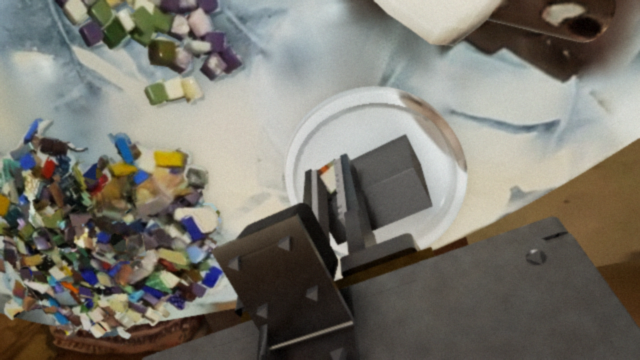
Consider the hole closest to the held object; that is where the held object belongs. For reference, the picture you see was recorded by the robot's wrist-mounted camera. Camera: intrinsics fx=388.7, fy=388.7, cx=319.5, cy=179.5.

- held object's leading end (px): (338, 186)
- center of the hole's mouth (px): (337, 196)
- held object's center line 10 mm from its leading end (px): (330, 172)
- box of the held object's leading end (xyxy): [327, 178, 349, 193]
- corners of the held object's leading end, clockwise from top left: (327, 190), (346, 178), (349, 181), (330, 193)
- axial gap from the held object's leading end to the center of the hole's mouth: 4 mm
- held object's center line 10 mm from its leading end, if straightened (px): (329, 170)
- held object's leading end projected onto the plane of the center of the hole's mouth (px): (341, 192)
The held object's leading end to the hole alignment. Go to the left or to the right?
left
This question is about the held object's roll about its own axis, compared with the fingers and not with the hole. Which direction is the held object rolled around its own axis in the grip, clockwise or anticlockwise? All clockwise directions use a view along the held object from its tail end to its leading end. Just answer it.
anticlockwise
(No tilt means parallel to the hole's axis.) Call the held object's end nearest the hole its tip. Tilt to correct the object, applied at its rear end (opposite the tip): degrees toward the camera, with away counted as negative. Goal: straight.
-17°
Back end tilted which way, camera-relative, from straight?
Toward the camera.
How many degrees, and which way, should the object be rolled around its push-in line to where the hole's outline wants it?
23° clockwise.
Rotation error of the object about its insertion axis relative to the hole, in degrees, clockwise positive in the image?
-23
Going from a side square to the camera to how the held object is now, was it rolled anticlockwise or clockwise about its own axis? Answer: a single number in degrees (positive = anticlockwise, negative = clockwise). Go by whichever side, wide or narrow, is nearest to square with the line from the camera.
7
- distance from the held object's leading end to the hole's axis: 4 mm
